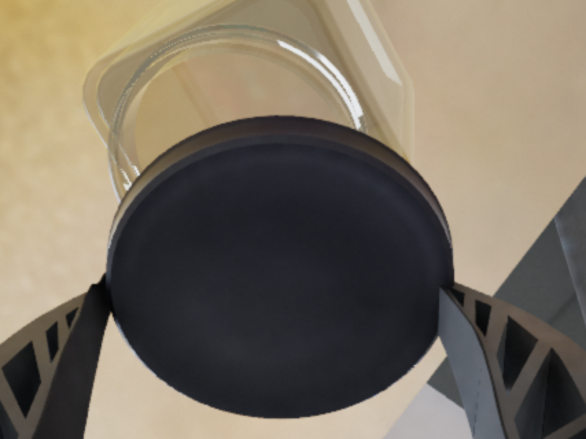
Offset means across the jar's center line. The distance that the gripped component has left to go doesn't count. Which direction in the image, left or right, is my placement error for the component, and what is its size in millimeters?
Right, 18 mm
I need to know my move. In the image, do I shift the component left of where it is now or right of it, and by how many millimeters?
Left of it, 18 mm
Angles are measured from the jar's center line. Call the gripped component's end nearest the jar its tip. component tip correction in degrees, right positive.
9.2
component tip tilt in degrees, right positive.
-9.2
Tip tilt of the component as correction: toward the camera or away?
As correction, the tip should be tilted 3.8° away from the camera.
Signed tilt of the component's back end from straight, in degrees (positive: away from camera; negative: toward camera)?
+3.8°
